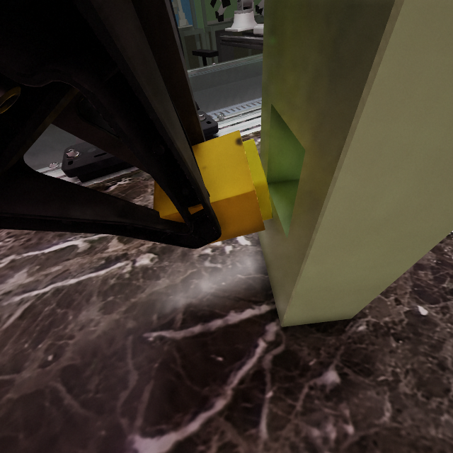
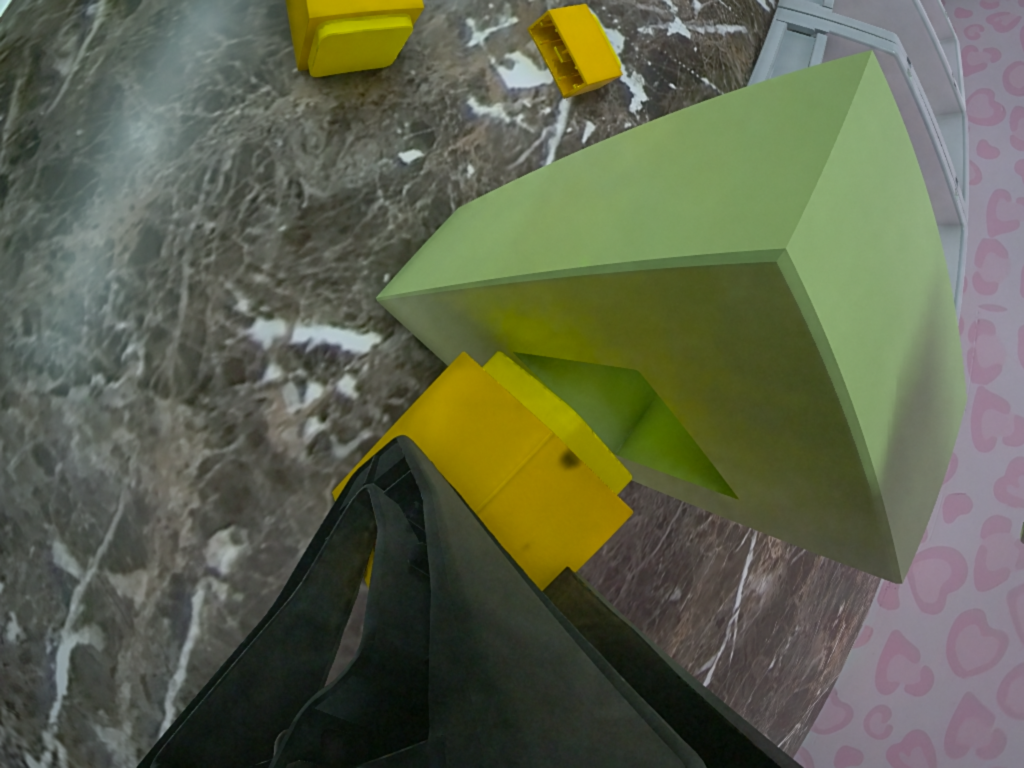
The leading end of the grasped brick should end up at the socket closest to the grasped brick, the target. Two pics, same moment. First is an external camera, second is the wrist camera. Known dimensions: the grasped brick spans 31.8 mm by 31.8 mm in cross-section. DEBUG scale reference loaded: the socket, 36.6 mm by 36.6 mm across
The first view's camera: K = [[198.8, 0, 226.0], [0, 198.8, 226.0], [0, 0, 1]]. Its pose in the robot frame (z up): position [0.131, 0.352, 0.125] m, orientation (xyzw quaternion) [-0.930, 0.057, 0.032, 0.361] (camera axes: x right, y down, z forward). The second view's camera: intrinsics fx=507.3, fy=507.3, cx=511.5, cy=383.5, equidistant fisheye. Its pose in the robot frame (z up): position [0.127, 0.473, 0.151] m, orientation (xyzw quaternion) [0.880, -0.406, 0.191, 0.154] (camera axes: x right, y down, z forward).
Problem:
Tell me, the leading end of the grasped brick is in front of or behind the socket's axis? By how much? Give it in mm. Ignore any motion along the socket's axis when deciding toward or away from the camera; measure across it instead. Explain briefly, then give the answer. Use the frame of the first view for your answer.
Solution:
The first view: leading end at (263, 180), socket at (279, 172)
The second view: leading end at (566, 414), socket at (623, 423)
Let g be the gap along the axis, d the offset away from the first view's camera, and s the offset downward in the first view
s ≈ 2.2 mm
In the first view it looks 6.7 mm out along the axis: 0.97 g + 0.26 d = 6.7
In the second view it looks -9.8 mm across the axis (right is positive): -1.0 d - 0.07 s = -9.8
Solving: g = 4.3 mm, d = 9.6 mm
Answer: behind, 9.6 mm
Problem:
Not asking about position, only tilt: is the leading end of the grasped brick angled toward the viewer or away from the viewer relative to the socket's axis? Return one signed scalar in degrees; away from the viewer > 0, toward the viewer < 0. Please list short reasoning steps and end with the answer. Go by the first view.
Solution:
If it were straight, the grasped brick would be seen about 79° from end-on
It's seen about 87° from end-on
Its back end leans 87 - 79 = 8° away from the viewer, so its leading end points toward the viewer
Answer: -8
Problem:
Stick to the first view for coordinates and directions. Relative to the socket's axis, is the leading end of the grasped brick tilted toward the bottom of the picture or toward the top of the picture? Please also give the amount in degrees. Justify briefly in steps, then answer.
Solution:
Leading end at (263, 180)
30 mm back along its center line: (199, 199)
If it were straight, that would be at (195, 189)
The difference has a component of 10.4 px toward the bottom of the picture
At about 2.27 px/mm, that's 10.4 / 2.27 = 4.6 mm
Its back end leans asin(4.6 / 30) = 9° that way, so its leading end points toward the top of the picture
Answer: up, 9 degrees
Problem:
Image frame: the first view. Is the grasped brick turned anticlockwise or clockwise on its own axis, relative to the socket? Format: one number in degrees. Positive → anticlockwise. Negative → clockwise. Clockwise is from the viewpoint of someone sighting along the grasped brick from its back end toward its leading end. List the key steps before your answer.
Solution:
Across its leading end, its midline runs from (257, 158) to (271, 205)
Matched to the socket, that would run from (258, 163) to (270, 200)
So it's rolled about 14° clockwise
Answer: -14
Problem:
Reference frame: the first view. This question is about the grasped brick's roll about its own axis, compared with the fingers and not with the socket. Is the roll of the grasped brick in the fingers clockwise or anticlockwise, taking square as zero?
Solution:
clockwise
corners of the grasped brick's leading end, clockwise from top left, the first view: (252, 134), (268, 185), (273, 220), (260, 177)
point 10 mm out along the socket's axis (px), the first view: (253, 176)
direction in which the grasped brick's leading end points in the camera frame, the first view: [0.95, -0.25, -0.18]
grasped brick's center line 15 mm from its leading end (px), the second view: (510, 472)
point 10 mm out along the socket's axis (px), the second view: (593, 467)
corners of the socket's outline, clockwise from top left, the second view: (512, 351), (637, 370), (739, 500), (614, 454)
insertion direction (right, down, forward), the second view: [0.60, -0.77, 0.21]
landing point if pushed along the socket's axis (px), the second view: (579, 395)
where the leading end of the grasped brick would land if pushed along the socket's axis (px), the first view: (273, 178)
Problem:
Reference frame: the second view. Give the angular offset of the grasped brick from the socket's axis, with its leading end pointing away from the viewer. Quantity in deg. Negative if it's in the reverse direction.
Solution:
-9
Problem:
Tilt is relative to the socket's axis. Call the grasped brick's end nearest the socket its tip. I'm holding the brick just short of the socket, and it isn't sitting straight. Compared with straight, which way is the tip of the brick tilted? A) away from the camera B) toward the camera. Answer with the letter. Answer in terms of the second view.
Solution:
B
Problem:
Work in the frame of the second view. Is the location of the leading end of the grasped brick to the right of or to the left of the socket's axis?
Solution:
left
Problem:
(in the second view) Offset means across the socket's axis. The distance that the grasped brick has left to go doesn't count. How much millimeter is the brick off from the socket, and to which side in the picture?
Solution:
9.7 mm to the left
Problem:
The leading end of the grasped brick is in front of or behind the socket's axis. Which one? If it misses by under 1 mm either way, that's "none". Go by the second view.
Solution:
behind
